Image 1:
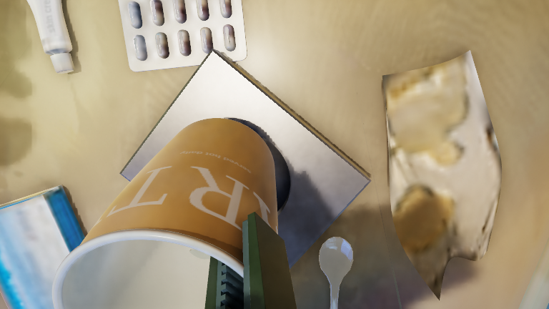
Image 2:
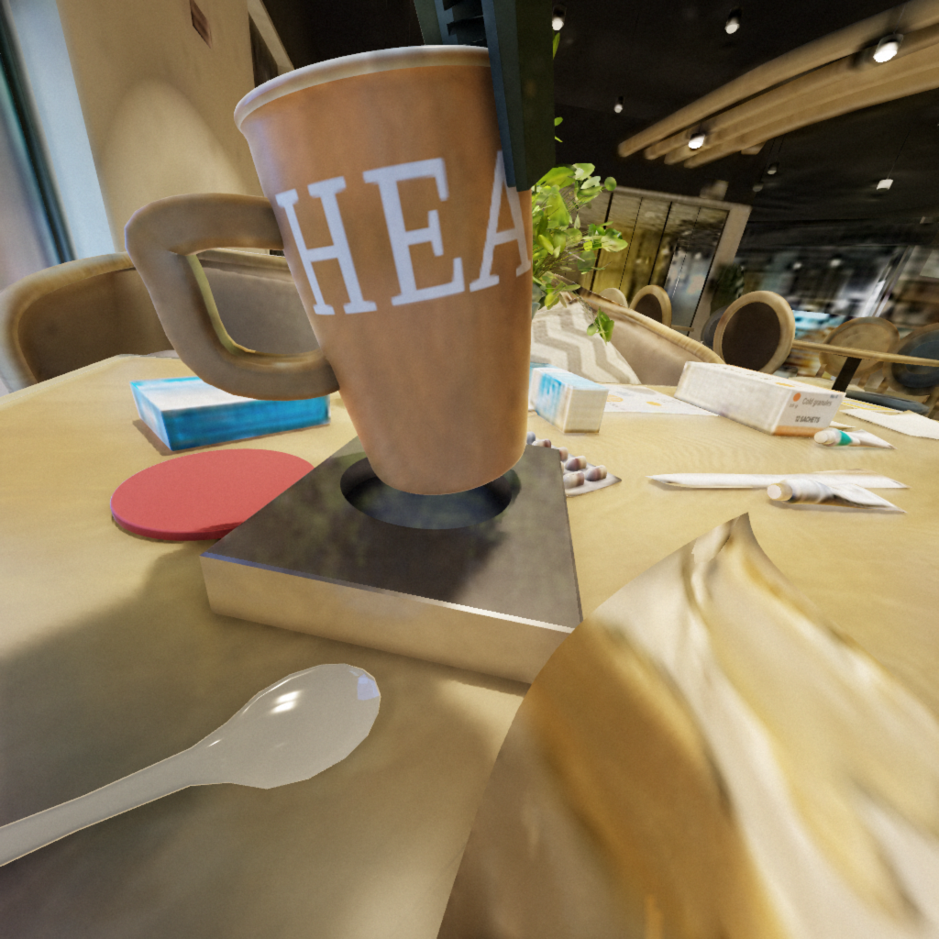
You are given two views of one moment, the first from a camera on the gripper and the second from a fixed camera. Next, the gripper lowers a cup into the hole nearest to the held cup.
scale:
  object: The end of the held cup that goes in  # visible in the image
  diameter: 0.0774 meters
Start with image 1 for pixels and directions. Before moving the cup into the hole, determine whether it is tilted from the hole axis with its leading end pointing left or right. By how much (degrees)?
Left, 1 degree

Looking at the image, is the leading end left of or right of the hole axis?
Left

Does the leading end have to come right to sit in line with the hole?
Yes

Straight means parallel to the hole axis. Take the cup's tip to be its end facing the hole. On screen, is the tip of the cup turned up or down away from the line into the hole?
up

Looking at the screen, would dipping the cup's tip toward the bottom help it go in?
Yes

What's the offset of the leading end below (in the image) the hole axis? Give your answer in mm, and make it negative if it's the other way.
-15

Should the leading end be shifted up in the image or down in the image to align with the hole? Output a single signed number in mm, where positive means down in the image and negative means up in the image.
+15
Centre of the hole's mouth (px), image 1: [238, 182]
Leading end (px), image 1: [221, 165]
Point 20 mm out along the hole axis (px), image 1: [233, 190]
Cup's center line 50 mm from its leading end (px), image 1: [206, 207]
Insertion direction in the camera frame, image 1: [0.07, -0.19, 0.98]
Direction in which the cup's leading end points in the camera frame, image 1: [0.05, -0.46, 0.89]
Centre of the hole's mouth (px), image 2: [428, 481]
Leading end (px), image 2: [449, 450]
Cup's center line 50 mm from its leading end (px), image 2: [430, 349]
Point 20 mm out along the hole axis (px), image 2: [431, 441]
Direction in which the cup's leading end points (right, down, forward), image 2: [0.13, 0.83, 0.55]
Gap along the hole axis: 10 mm
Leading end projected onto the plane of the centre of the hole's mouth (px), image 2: [447, 469]
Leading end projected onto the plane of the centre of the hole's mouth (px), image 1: [224, 162]
